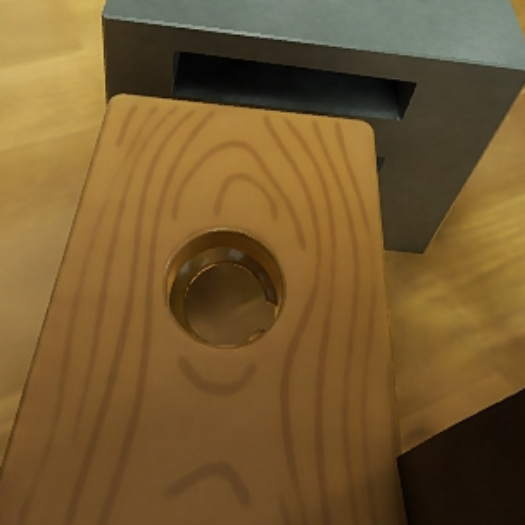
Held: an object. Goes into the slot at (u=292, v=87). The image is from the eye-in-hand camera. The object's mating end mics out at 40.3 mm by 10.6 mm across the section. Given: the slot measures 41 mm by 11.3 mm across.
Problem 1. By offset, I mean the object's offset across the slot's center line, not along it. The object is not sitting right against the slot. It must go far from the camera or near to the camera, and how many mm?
Far from the camera, by 2 mm.
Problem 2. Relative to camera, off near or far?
Near
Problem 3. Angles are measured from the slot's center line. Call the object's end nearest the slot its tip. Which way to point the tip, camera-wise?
Away from the camera.
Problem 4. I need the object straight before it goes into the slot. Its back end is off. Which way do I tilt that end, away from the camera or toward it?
Toward the camera.
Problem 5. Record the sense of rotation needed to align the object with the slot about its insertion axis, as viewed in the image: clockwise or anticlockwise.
clockwise
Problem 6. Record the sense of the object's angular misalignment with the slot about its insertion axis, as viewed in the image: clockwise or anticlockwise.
anticlockwise
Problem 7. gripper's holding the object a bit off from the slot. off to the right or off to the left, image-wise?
to the left
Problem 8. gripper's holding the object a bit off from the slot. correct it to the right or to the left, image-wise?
to the right
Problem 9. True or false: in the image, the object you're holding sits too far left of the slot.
True
